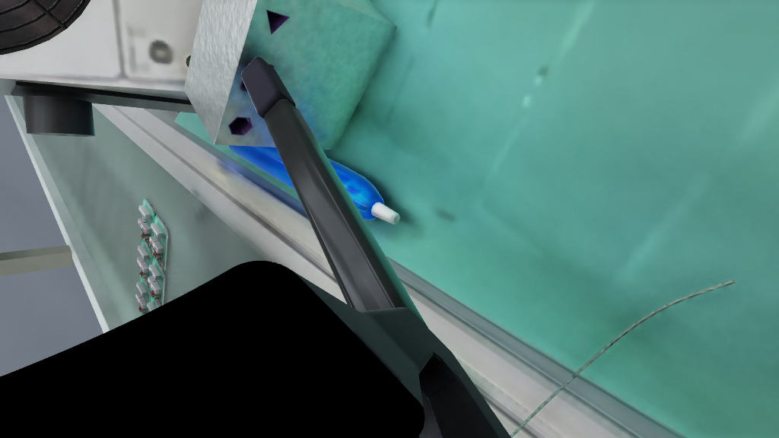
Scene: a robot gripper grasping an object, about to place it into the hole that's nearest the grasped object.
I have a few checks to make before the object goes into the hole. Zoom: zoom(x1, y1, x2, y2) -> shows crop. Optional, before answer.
zoom(220, 0, 350, 130)
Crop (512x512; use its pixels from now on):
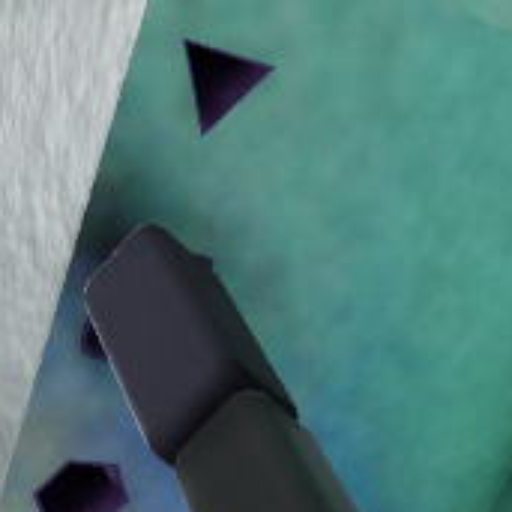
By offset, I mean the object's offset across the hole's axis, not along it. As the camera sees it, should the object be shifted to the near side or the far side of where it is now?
the far side
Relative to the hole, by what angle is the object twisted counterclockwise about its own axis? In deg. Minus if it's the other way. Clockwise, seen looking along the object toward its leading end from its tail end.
-25.4
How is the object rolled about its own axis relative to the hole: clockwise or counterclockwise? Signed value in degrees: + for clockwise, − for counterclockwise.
+25.4
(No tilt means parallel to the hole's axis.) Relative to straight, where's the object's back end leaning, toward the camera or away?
It's leaning toward the camera.
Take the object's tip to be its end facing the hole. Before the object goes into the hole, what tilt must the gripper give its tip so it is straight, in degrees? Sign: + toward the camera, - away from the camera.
+13.8°
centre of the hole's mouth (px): (145, 307)
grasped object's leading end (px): (145, 280)
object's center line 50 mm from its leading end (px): (260, 503)
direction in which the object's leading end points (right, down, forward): [-0.43, -0.65, 0.63]
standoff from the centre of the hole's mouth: 4 mm
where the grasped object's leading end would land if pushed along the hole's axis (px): (132, 262)
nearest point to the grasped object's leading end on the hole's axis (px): (157, 325)
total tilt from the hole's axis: 14.3 deg
